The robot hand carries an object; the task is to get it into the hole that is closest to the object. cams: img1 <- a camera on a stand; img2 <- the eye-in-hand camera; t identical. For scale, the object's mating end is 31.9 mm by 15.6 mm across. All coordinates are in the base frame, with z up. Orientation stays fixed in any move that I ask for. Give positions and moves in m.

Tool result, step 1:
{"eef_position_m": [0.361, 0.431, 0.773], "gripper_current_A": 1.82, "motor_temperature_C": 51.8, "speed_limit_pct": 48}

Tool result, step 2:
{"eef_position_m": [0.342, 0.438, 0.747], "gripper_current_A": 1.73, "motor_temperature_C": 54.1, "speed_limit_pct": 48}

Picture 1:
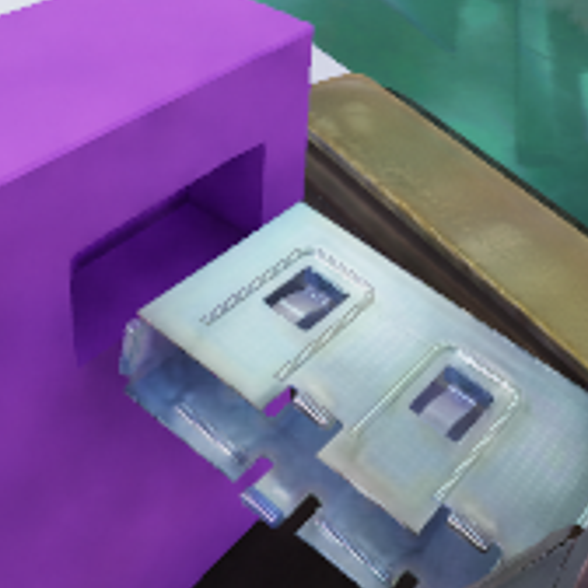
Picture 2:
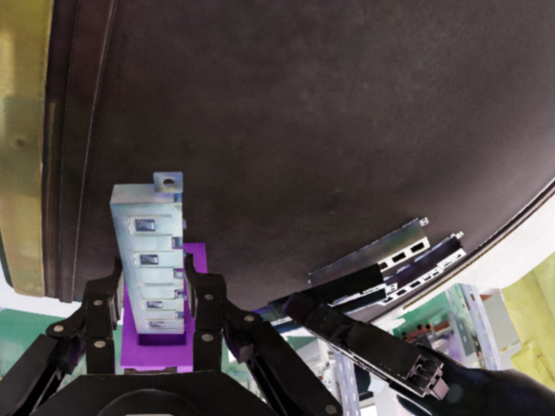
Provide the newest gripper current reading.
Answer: 1.73 A

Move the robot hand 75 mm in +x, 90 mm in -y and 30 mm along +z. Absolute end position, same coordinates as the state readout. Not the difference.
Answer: [0.417, 0.348, 0.777]

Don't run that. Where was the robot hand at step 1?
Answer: [0.361, 0.431, 0.773]
